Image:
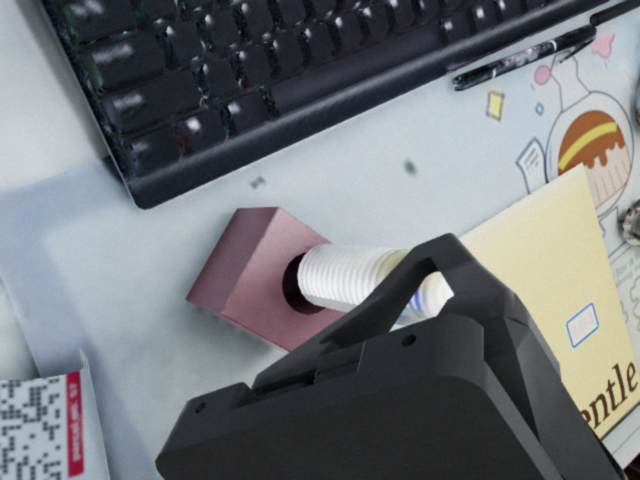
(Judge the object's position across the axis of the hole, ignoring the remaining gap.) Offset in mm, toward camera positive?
-2 mm
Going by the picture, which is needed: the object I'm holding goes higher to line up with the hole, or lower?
lower
